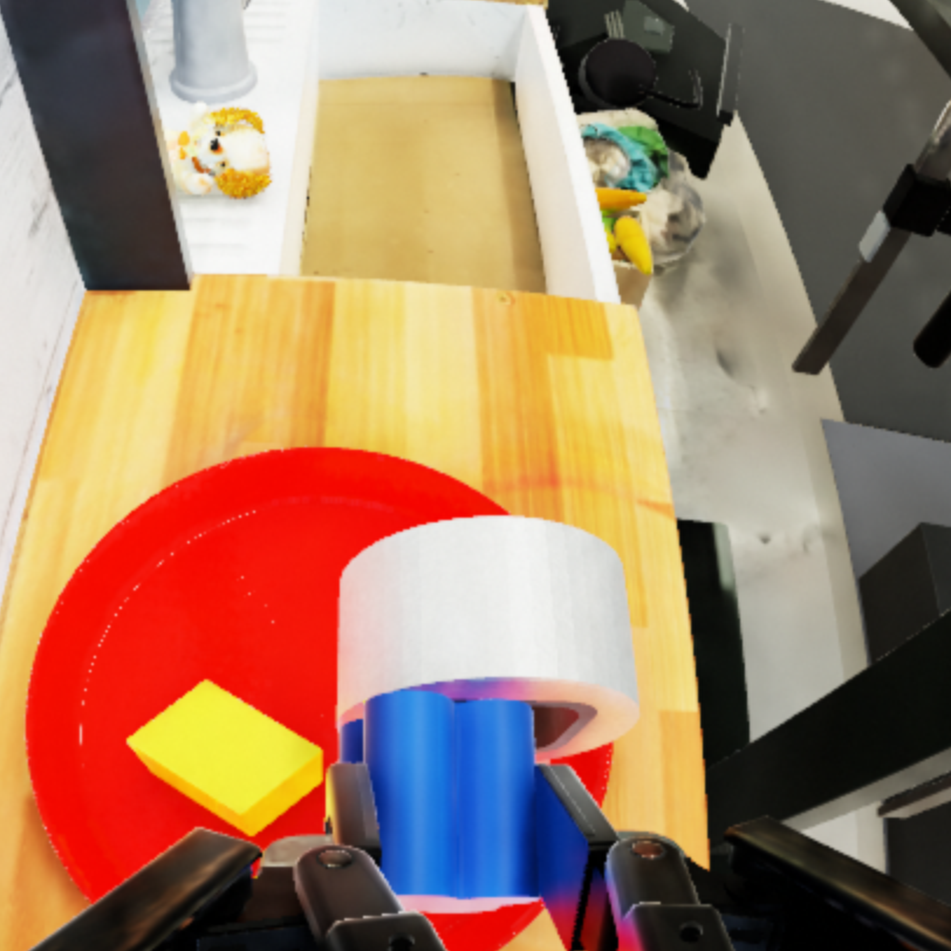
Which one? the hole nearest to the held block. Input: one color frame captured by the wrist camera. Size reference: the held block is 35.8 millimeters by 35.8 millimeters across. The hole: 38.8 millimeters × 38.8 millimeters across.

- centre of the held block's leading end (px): (433, 720)
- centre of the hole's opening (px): (488, 730)
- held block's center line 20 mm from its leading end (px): (434, 813)
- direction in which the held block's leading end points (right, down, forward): [0.04, -0.91, 0.42]
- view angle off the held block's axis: 72.9°
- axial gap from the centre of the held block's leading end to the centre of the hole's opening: 4.8 mm
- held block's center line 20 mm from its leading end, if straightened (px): (434, 813)
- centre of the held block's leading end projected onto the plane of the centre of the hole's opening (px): (433, 699)

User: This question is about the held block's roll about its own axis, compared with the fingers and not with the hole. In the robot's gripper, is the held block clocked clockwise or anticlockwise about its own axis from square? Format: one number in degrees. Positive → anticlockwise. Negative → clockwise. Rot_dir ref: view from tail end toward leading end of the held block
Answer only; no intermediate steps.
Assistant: -13.2

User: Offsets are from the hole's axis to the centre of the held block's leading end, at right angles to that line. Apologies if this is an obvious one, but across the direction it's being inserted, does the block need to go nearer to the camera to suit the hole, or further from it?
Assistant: further

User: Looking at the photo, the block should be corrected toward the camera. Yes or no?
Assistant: No

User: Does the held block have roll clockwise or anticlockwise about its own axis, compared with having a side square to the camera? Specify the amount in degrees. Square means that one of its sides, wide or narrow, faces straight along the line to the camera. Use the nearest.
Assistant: 21.8° clockwise

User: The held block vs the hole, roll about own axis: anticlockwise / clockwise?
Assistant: clockwise
